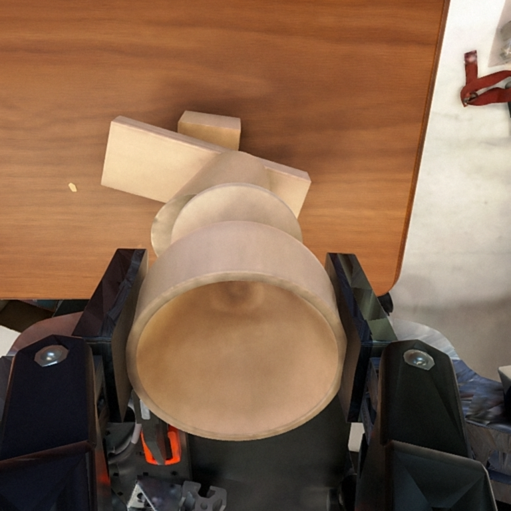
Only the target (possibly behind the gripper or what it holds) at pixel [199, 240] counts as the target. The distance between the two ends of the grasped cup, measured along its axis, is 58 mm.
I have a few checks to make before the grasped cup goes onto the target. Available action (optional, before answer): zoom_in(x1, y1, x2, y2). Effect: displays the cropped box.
zoom_in(110, 120, 400, 410)
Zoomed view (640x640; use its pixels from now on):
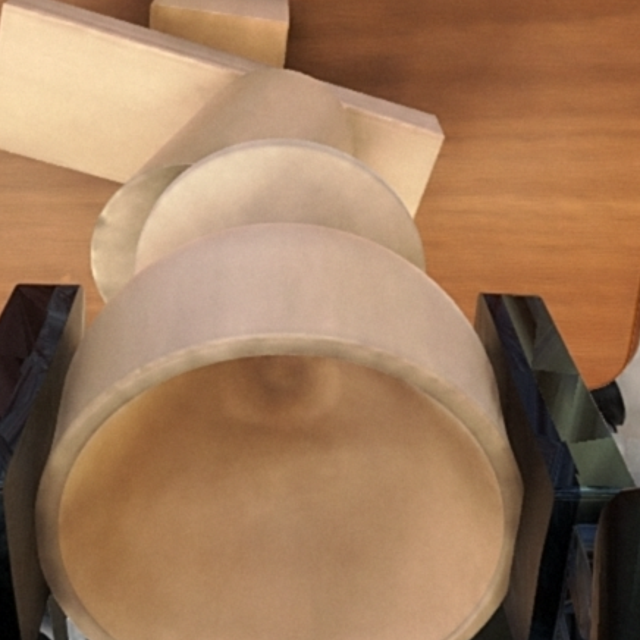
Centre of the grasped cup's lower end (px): (281,270)
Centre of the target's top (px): (197,265)
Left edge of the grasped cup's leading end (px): (138,254)
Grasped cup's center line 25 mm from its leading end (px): (282,362)
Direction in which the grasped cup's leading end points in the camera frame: [-0.04, -0.48, 0.88]
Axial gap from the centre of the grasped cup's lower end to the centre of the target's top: 1.7 mm
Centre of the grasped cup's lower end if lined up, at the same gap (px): (196,270)
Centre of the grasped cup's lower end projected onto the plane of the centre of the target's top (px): (281,265)
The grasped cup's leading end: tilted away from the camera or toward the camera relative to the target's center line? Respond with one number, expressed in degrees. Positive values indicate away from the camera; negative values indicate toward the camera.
-1
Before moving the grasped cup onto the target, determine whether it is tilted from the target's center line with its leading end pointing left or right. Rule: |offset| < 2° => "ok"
ok
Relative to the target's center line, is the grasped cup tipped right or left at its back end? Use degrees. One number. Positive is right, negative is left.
1
